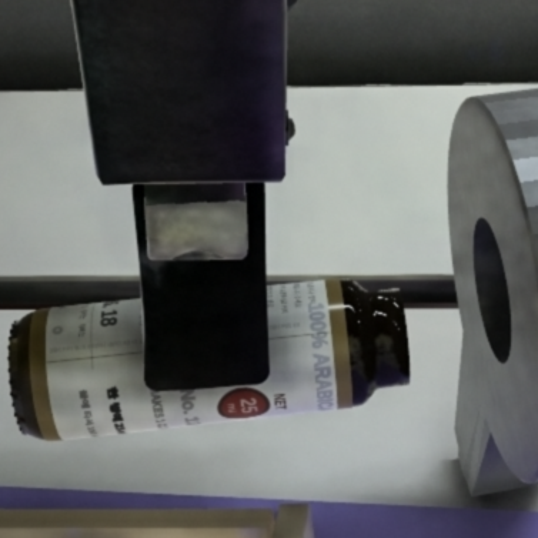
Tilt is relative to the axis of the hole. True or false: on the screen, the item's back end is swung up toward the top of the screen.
True
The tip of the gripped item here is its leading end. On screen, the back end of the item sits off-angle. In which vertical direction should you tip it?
Down
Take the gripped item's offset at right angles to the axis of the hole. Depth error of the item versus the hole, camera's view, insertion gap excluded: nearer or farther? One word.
farther
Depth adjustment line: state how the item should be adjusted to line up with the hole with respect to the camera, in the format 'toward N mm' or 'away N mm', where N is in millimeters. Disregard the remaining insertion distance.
toward 1.9 mm
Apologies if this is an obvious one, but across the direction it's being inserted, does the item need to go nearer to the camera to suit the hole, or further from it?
nearer
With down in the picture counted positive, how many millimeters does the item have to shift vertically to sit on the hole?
-6.0 mm
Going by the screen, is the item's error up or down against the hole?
The error is down on the screen.
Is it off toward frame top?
No
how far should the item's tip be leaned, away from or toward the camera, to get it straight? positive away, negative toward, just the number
+3°
